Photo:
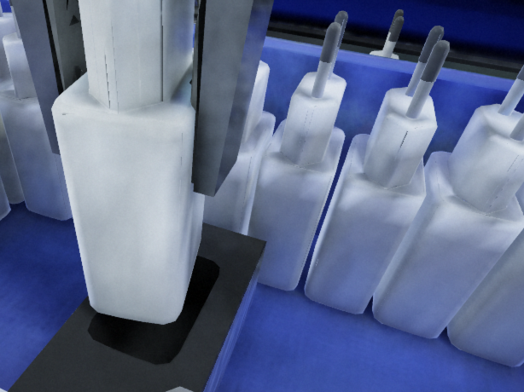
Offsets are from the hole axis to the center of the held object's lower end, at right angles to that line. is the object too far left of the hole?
yes
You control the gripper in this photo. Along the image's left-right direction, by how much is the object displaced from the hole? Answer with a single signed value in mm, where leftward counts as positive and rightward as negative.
+2 mm
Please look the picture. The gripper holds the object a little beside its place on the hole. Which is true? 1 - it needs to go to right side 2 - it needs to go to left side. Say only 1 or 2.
1
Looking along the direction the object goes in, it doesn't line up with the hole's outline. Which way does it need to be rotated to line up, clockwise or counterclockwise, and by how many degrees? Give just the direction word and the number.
clockwise 12
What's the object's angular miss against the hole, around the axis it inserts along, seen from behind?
12 degrees counterclockwise
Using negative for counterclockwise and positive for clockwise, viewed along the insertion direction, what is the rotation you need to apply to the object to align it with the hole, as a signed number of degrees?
+12°
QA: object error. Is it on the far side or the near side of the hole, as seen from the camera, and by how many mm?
Far side, 9 mm
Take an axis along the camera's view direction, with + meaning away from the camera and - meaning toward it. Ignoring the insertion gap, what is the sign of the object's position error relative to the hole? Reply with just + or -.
+
